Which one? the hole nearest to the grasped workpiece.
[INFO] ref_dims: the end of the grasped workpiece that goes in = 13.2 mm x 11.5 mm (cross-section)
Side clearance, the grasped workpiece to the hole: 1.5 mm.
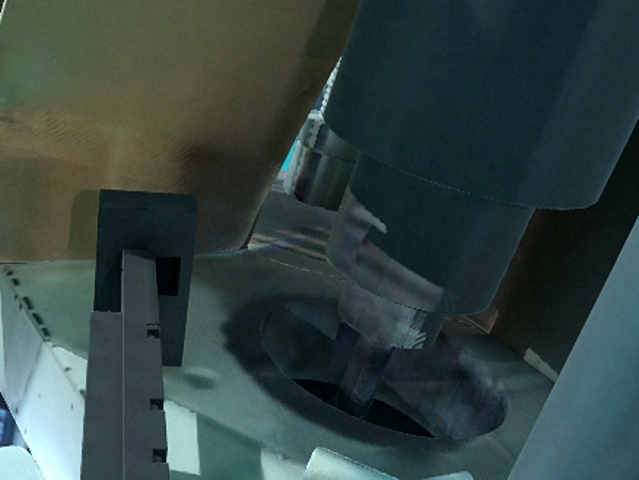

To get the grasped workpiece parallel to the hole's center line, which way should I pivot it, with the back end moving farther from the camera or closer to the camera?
Closer
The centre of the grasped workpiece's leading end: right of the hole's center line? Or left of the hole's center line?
Left
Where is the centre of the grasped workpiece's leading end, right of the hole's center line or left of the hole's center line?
Left
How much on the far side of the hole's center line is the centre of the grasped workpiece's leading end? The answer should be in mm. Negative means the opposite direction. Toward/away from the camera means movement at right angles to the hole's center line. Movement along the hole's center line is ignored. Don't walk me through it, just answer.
-7.0
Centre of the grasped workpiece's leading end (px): [137, 265]
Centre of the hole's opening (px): [160, 275]
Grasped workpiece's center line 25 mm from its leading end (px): [138, 301]
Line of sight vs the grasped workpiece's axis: 29.3°
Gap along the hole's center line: 4.7 mm
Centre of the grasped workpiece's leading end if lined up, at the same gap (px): [160, 281]
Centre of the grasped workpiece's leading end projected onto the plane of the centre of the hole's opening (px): [137, 259]
